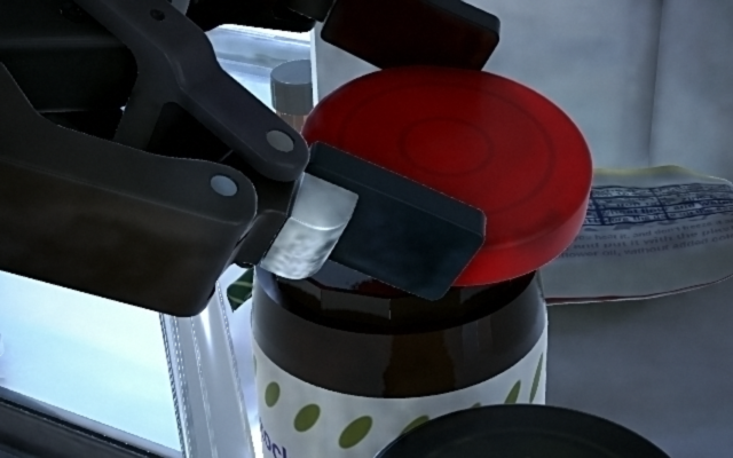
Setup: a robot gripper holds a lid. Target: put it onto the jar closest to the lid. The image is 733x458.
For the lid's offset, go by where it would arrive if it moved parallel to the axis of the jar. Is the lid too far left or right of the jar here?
right

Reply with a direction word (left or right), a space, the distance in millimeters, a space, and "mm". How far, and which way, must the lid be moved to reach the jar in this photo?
left 10.3 mm

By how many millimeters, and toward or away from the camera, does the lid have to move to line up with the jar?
1.8 mm toward the camera.

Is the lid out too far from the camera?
Yes

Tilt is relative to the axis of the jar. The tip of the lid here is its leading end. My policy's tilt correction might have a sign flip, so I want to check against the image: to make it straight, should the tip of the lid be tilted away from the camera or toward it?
The tip should be tilted toward the camera.

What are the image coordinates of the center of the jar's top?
(395, 226)

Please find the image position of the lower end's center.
(441, 185)

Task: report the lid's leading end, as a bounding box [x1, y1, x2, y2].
[296, 99, 586, 287]

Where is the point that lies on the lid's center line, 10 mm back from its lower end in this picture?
(445, 149)

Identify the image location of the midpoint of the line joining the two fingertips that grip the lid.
(494, 161)

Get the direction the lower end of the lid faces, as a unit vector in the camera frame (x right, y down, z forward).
[-0.06, 0.74, 0.67]

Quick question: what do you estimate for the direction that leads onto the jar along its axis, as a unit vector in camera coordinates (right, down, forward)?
[0.04, 0.85, 0.52]

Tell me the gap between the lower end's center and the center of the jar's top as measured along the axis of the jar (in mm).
9.3 mm

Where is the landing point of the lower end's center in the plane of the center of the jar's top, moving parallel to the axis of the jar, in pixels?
(441, 221)

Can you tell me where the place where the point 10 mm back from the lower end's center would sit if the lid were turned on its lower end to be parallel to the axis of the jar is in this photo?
(440, 145)
